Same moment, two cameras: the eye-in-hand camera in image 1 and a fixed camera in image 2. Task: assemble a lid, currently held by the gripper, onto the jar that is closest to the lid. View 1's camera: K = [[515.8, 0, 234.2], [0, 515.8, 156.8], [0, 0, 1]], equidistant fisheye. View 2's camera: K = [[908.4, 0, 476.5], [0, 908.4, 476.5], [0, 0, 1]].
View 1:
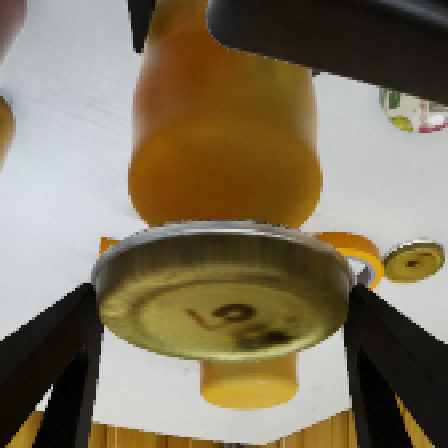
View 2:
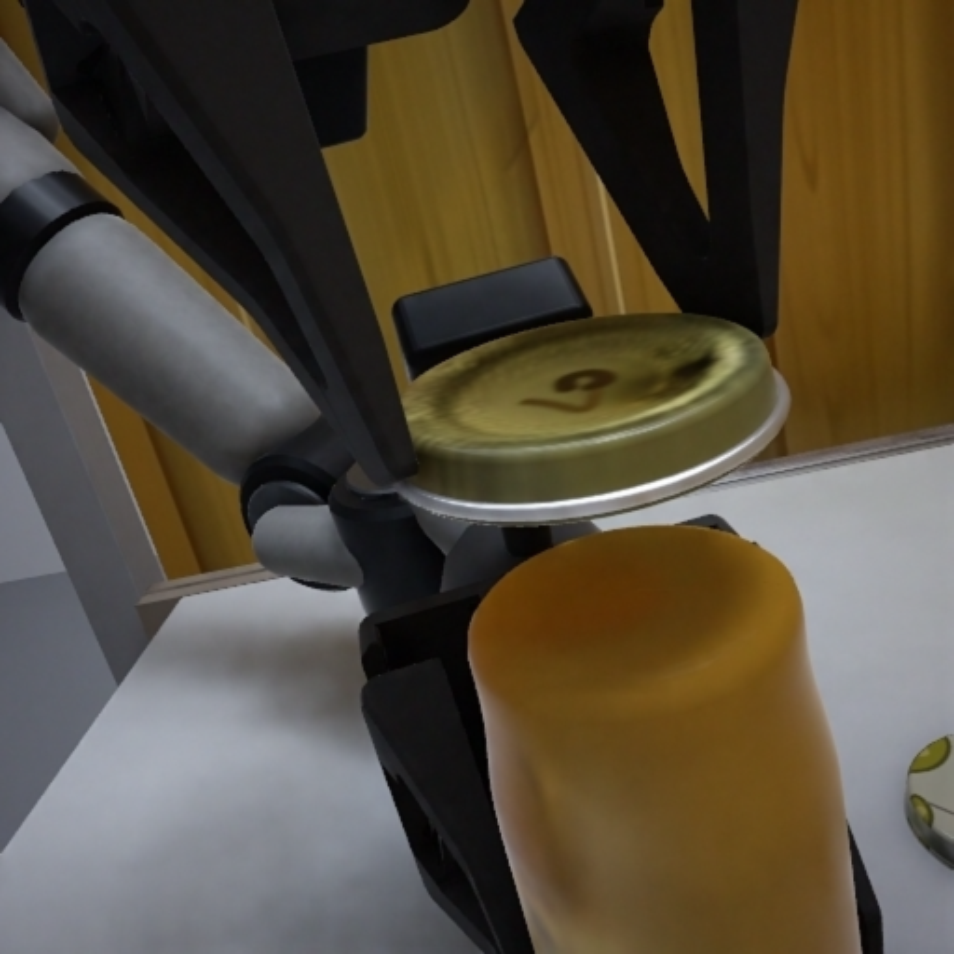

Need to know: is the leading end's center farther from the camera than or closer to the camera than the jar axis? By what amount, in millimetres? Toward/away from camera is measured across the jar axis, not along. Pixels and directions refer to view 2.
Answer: Farther, 1.7 mm

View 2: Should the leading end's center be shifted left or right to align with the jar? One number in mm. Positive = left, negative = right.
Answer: -1.4

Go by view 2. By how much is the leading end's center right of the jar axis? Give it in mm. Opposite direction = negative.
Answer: -1.4

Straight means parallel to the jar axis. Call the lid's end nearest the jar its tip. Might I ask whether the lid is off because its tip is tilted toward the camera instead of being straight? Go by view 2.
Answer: No

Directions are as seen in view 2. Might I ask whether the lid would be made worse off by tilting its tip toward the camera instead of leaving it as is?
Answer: No

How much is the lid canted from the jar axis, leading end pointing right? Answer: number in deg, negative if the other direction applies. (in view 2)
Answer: -1
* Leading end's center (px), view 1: (222, 287)
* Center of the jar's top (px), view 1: (224, 203)
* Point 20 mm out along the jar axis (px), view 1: (224, 269)
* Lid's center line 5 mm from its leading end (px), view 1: (222, 307)
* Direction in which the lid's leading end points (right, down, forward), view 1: [0.00, -0.76, 0.65]
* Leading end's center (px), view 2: (580, 431)
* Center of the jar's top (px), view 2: (623, 589)
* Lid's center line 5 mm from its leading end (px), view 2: (575, 399)
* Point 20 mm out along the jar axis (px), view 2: (599, 472)
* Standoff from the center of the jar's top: 26.3 mm
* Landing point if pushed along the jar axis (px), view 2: (612, 586)
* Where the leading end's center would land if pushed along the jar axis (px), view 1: (222, 198)
